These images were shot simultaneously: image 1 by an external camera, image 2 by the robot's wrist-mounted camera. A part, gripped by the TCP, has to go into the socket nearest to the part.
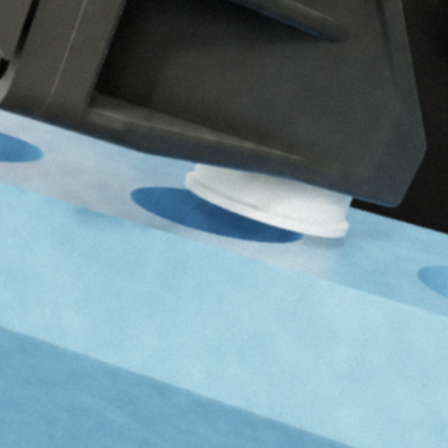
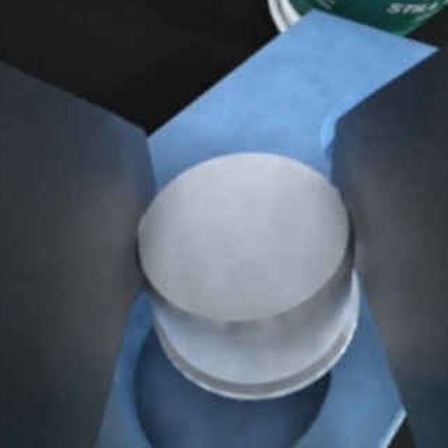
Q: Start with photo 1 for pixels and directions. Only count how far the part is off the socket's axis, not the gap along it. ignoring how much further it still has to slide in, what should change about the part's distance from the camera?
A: make it farther

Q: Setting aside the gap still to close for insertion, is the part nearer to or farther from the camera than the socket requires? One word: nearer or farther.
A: nearer

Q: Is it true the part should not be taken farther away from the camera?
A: No

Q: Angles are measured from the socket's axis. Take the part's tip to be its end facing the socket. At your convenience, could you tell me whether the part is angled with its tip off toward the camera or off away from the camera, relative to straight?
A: Toward

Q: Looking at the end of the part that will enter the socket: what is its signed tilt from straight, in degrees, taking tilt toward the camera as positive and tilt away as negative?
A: 2°

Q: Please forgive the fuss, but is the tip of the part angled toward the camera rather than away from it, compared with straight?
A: Yes

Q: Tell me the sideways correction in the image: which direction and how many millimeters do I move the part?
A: Left, 8.6 mm

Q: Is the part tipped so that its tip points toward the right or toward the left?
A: Its tip points toward the left.

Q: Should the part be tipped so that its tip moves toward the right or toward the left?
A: Its tip should move toward the right.
